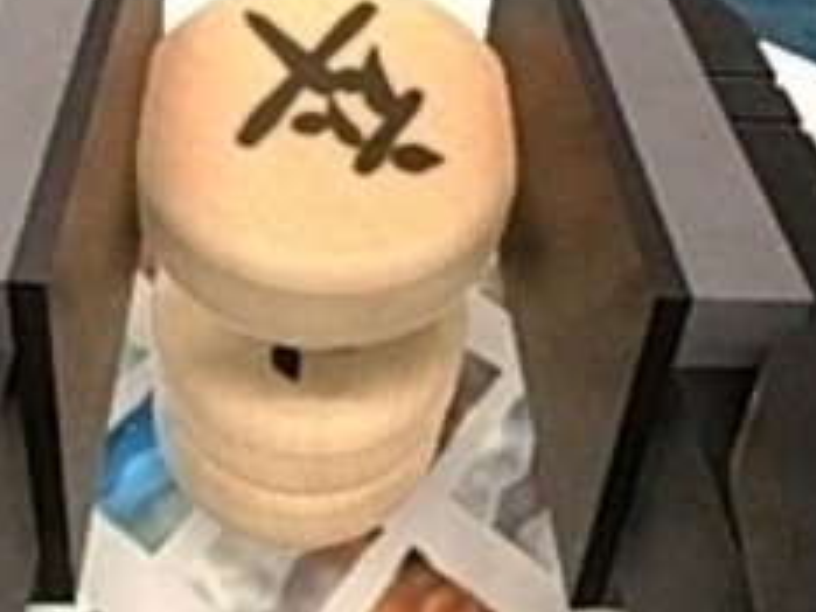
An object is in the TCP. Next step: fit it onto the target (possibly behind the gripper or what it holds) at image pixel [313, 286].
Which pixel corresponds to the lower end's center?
(321, 187)

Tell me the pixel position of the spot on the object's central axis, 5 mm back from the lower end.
(325, 144)

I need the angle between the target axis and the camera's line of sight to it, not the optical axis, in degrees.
35 degrees

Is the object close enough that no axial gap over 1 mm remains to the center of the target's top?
no

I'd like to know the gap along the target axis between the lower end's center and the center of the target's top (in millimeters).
15.8 mm

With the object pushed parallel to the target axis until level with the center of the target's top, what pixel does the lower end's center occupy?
(306, 316)

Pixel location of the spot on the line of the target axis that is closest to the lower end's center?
(328, 157)

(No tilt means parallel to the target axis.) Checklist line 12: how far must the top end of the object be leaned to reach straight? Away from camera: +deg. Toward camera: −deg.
4°

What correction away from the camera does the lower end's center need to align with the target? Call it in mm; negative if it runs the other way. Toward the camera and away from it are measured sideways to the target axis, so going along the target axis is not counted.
2.8

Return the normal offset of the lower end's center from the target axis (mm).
2.8 mm
